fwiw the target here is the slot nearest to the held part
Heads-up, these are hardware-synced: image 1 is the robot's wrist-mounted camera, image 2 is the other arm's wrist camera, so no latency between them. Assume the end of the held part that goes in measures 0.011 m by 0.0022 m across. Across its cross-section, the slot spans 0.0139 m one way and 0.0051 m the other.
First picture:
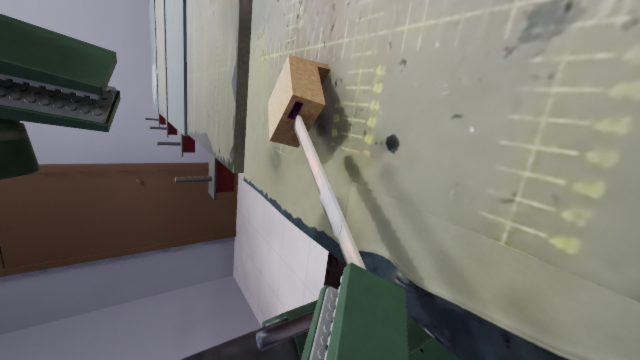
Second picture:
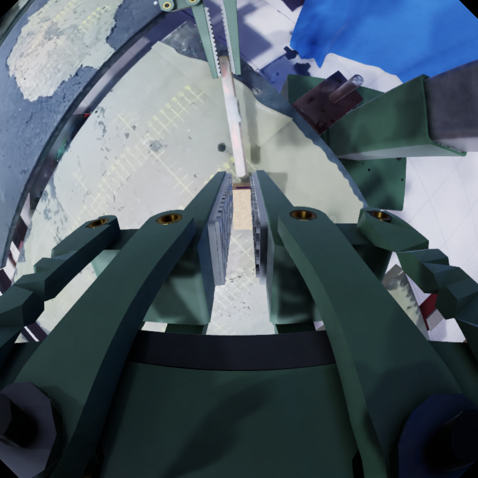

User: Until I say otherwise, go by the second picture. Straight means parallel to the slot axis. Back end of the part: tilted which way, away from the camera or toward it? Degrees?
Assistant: Away from the camera, 9°

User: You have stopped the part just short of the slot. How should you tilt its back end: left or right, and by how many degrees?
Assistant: Right, 6°

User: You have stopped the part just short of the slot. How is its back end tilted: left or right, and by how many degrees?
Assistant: Left, 6°

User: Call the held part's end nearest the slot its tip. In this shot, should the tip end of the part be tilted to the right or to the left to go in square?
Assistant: It should be tilted to the left.
